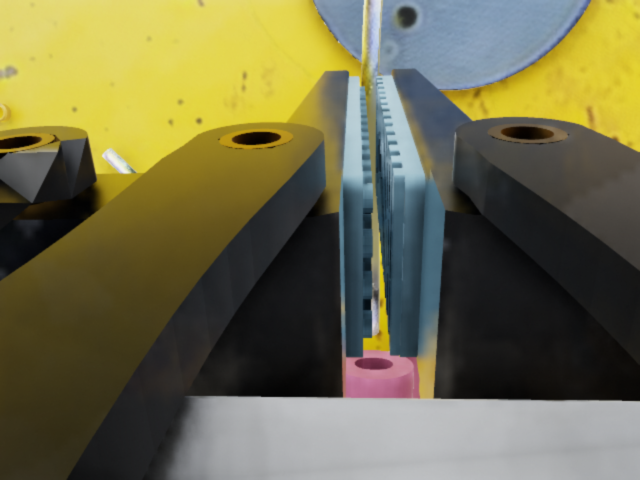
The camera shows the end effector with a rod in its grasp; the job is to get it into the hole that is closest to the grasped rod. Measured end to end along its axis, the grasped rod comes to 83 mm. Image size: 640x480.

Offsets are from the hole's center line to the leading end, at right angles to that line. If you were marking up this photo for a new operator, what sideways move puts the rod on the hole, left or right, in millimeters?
Right, 0.7 mm
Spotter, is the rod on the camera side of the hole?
Yes
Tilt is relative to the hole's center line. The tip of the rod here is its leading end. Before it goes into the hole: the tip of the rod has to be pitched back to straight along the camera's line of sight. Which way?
Toward the lens
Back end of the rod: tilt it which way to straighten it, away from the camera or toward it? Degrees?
Away from the camera, 16°
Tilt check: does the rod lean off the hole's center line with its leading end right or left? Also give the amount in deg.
0°
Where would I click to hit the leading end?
(371, 332)
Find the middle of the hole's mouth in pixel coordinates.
(373, 363)
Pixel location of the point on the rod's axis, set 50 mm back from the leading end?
(375, 116)
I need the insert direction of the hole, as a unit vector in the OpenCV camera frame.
[-0.01, 0.99, 0.16]
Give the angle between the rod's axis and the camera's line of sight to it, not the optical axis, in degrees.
56°
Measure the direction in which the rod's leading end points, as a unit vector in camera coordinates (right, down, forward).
[0.02, 0.91, 0.42]
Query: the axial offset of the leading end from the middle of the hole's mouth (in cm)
0.90 cm
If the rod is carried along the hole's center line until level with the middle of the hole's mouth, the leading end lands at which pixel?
(370, 369)
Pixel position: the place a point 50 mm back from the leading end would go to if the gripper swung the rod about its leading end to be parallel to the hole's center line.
(377, 111)
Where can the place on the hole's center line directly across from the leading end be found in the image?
(374, 327)
